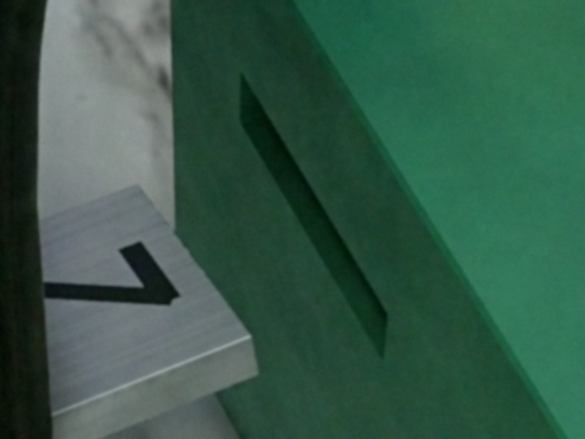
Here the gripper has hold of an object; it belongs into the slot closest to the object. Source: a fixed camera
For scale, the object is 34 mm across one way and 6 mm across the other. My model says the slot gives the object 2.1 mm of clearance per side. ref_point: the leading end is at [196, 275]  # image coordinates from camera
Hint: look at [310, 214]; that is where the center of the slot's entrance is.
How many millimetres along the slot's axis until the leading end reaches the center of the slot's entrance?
14 mm
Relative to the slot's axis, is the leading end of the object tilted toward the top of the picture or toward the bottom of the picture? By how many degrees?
down, 0.1 degrees
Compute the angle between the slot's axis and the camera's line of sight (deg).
74.0 degrees
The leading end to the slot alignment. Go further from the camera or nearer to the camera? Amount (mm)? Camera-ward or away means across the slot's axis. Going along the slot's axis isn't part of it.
nearer, 5 mm
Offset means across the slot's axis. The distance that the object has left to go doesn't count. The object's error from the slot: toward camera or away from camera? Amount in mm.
Away from camera, 5 mm.
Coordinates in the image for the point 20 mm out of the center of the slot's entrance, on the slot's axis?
[152, 275]
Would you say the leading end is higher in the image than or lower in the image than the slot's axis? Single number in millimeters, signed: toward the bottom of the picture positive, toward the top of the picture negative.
+2
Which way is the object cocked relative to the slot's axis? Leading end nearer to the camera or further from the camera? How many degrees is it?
nearer, 0.7 degrees
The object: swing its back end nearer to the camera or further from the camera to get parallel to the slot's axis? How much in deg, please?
nearer, 0.7 degrees
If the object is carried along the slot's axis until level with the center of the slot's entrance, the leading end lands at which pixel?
[304, 234]
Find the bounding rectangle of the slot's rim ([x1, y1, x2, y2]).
[239, 70, 387, 362]
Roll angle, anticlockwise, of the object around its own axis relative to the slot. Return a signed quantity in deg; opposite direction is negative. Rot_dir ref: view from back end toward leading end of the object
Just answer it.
+19.3
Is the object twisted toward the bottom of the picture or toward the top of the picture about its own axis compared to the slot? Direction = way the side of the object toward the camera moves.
up
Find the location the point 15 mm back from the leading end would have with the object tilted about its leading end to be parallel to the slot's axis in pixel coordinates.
[76, 322]
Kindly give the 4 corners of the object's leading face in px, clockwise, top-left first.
[137, 182], [252, 335], [259, 375], [145, 221]
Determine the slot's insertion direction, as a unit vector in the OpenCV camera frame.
[0.85, -0.35, 0.38]
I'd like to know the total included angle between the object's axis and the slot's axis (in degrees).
0.7 degrees
